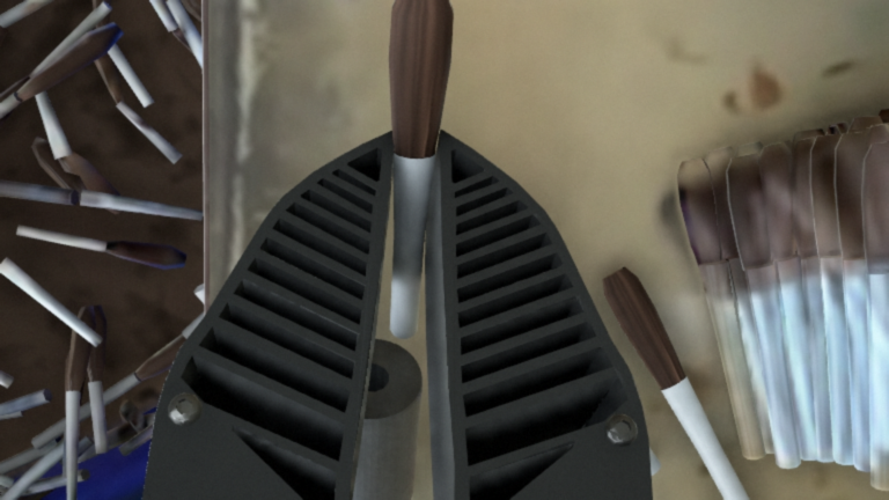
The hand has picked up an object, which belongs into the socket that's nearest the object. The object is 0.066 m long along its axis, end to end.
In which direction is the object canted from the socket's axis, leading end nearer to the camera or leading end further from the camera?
further
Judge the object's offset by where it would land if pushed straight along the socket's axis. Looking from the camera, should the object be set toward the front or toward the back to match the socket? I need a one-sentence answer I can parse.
It should be set toward the front.
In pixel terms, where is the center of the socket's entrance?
(371, 377)
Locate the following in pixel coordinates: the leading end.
(403, 328)
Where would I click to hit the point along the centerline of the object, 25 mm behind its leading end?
(409, 225)
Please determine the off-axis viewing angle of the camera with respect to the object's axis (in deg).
37
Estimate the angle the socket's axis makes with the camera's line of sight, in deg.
38
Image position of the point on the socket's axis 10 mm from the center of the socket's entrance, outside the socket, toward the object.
(372, 337)
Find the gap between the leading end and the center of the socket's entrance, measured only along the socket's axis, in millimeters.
2.6
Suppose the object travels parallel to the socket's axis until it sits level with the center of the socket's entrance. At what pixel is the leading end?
(403, 338)
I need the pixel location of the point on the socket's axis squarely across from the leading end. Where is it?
(371, 367)
